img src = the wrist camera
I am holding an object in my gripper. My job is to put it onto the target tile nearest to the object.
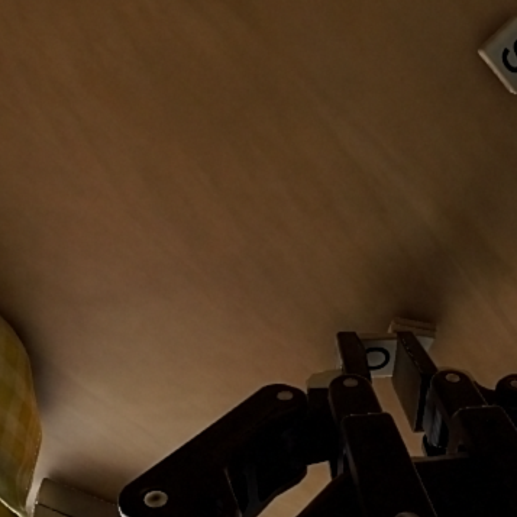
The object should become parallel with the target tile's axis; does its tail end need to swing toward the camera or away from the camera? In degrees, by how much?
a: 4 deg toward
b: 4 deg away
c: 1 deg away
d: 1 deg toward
b

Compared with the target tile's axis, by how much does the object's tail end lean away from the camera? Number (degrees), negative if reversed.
-4

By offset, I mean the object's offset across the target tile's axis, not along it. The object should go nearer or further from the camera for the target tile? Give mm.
Further, 7 mm.

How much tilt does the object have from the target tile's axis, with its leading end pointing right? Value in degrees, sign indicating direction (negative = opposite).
-1

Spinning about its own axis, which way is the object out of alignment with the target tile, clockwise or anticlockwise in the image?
It's out anticlockwise.

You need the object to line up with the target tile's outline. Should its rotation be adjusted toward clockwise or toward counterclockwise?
It should be adjusted toward clockwise.

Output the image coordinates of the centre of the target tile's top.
(406, 351)

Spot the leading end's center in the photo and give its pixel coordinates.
(372, 352)

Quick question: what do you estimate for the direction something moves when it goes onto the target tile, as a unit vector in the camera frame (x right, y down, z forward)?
[-0.02, -0.55, 0.84]

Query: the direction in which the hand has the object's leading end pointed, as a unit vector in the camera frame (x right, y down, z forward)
[-0.02, -0.48, 0.88]

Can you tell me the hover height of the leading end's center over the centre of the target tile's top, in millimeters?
3 mm

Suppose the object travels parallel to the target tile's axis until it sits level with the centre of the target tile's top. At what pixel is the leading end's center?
(371, 347)

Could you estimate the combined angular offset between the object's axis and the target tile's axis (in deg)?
4 deg

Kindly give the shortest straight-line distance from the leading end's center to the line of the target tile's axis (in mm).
14 mm
